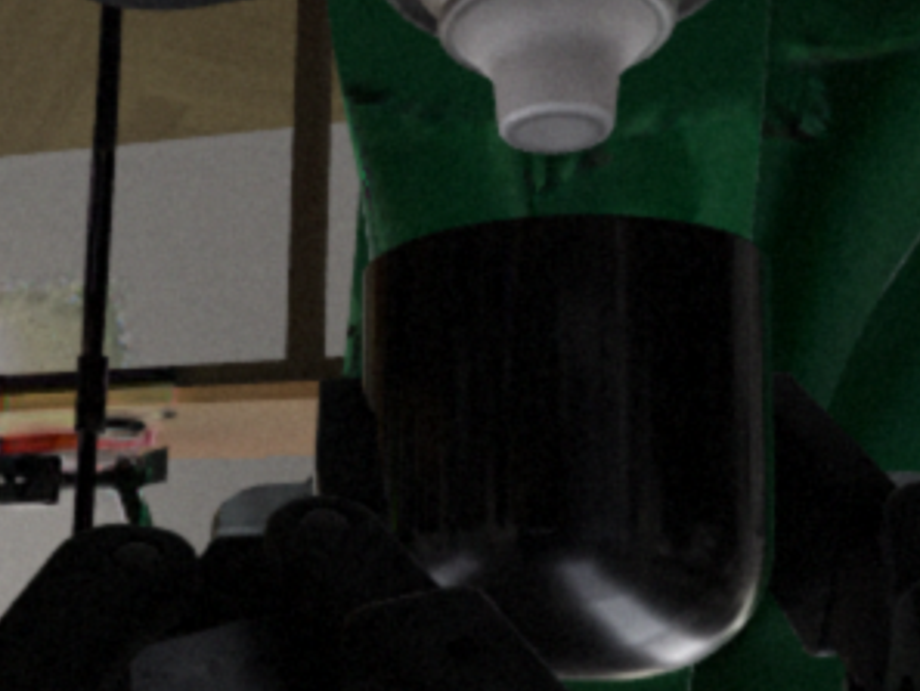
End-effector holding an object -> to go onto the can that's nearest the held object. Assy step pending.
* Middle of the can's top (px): (555, 133)
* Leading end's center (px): (560, 278)
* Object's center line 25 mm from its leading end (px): (561, 462)
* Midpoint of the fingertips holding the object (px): (542, 426)
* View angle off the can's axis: 67 deg
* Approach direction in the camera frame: [0.02, -0.99, 0.16]
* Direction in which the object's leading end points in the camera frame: [0.02, -0.99, 0.15]
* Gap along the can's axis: 20.0 mm
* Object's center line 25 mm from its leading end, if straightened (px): (561, 461)
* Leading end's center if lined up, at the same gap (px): (556, 275)
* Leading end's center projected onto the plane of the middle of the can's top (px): (559, 138)
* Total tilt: 0 deg
